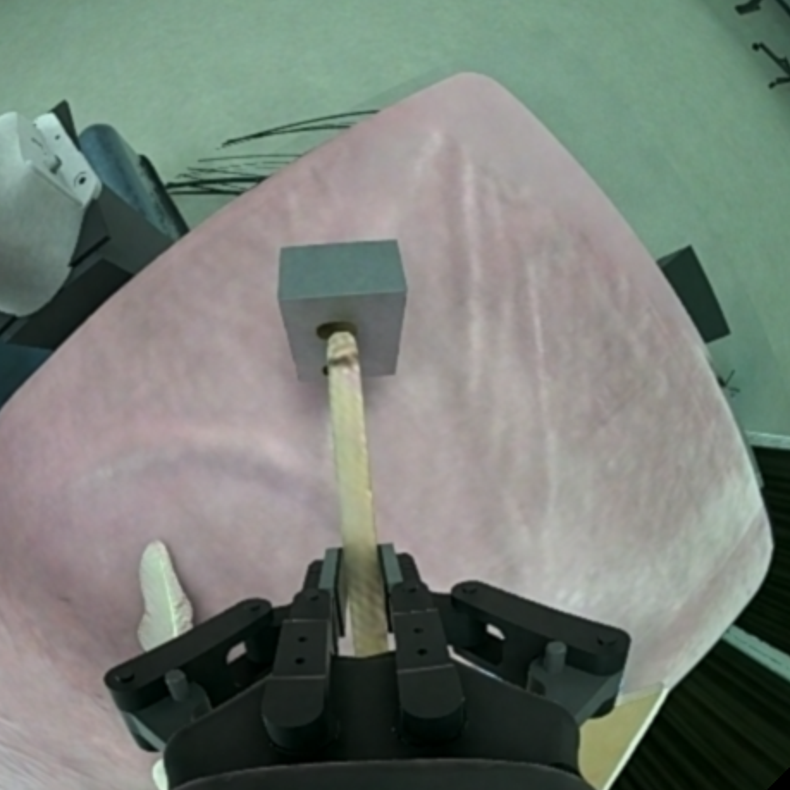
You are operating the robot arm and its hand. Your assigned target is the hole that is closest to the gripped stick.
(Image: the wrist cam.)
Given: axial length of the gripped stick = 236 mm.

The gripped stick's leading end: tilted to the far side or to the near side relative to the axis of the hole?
Near side
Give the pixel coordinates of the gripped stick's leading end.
(341,334)
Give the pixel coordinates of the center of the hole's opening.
(336,330)
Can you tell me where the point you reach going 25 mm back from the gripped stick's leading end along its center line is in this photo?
(345,384)
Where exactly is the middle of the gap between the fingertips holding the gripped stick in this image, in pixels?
(362,573)
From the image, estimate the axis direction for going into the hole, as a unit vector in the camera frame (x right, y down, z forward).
[-0.10, -0.83, 0.55]
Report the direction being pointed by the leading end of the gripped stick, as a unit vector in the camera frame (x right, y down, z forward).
[-0.10, -0.92, 0.38]
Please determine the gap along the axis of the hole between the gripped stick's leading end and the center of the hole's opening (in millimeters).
3
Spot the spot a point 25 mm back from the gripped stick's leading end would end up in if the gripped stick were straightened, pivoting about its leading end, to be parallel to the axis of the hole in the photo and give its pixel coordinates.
(344,380)
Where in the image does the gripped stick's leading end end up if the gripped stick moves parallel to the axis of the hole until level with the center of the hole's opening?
(340,330)
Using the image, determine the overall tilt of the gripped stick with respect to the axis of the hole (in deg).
11
